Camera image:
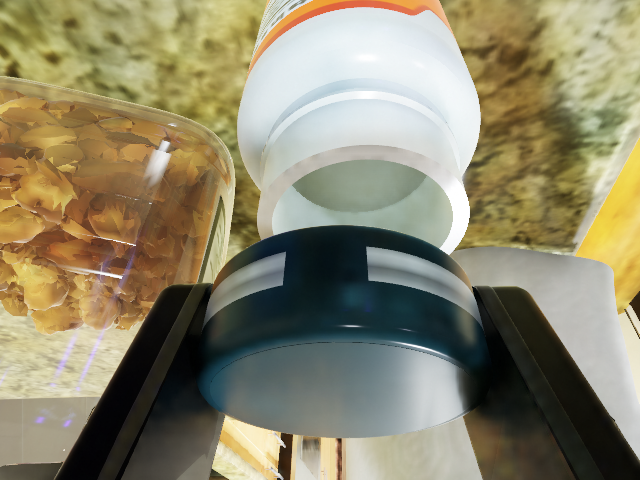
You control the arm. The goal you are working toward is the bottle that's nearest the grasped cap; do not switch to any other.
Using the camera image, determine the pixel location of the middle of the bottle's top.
[361, 230]
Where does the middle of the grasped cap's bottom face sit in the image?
[340, 308]
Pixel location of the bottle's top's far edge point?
[361, 287]
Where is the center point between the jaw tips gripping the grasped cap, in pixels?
[341, 326]
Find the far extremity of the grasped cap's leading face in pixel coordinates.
[344, 361]
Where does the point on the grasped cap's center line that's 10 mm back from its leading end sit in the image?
[340, 371]
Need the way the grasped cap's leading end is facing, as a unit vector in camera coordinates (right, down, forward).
[0.02, -0.76, 0.65]
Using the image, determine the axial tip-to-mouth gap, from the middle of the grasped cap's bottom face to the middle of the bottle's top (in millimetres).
14.8
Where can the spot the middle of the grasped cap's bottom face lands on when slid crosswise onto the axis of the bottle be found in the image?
[365, 303]
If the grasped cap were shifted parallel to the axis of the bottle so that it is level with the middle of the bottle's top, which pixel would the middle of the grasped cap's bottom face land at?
[339, 235]
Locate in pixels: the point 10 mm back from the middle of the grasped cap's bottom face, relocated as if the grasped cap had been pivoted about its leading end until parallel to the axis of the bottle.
[340, 371]
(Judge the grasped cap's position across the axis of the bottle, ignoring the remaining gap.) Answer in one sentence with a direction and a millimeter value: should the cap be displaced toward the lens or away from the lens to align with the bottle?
It should be displaced 1.2 mm toward the lens.
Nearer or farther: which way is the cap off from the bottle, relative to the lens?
Farther
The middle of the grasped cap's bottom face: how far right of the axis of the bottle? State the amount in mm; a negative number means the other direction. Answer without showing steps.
-3.8
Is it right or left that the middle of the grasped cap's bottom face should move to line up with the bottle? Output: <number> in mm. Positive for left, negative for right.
-3.8
